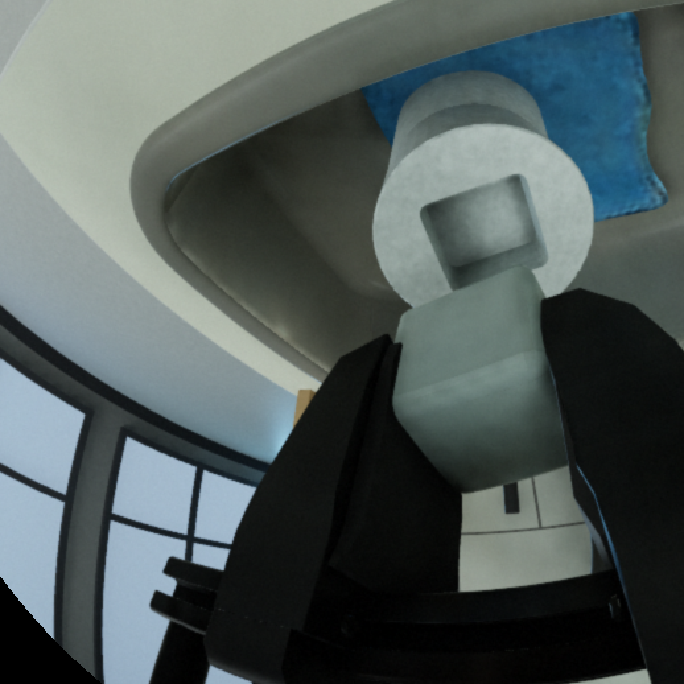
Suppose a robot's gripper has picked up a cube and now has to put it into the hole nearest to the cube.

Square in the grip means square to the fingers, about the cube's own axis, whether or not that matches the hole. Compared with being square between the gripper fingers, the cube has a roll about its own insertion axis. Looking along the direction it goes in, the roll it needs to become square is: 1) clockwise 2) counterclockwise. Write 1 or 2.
1
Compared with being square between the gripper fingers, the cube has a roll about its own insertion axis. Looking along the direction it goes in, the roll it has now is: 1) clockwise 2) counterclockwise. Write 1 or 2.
2
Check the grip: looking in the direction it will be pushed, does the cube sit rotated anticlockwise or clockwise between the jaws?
It sits rotated anticlockwise between the jaws.
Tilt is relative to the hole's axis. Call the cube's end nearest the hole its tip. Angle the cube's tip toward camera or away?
toward
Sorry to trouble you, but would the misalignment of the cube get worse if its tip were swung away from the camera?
Yes
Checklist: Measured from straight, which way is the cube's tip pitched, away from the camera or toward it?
The tip is pitched 1.8° away from the camera.
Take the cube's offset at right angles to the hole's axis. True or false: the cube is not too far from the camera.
False
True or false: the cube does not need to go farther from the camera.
True
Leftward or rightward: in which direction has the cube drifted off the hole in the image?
Leftward
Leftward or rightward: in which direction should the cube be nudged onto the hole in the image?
Rightward
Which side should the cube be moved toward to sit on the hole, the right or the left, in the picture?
right
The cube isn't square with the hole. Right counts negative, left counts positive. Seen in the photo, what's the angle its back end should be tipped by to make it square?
-6.5°
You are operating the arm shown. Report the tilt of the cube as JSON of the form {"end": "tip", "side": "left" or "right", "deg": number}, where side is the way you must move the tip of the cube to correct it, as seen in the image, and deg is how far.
{"end": "tip", "side": "left", "deg": 6.5}
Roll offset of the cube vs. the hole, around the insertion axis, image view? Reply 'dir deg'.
ccw 8.9
